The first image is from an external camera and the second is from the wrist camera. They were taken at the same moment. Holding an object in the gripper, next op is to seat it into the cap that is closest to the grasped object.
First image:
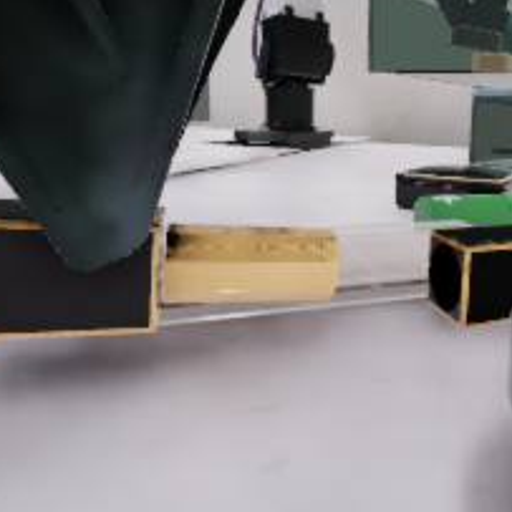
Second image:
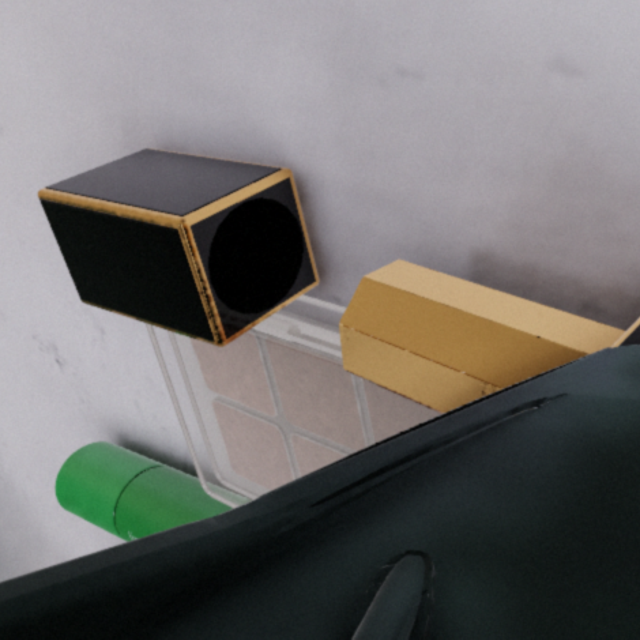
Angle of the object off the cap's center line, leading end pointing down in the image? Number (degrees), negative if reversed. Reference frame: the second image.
-5
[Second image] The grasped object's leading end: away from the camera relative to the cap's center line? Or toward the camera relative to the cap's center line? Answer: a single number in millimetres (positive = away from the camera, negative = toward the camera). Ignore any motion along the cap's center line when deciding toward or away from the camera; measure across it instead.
-3.7
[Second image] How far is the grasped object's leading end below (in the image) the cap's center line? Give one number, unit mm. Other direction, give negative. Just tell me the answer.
4.9
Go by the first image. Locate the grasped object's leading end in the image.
x=330, y=263
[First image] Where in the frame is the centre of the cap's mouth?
x=444, y=277
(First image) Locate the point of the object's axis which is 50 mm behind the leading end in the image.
x=85, y=262
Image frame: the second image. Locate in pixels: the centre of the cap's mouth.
x=258, y=256
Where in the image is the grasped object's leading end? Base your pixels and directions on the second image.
x=386, y=321
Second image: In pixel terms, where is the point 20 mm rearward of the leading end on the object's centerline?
x=504, y=366
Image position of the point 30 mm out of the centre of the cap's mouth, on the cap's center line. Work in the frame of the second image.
x=405, y=289
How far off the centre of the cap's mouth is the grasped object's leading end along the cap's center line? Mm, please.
31.1 mm
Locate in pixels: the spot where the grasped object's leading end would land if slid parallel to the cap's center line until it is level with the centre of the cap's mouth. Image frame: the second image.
x=231, y=281
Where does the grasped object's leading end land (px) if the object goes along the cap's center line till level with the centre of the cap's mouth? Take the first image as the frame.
x=443, y=254
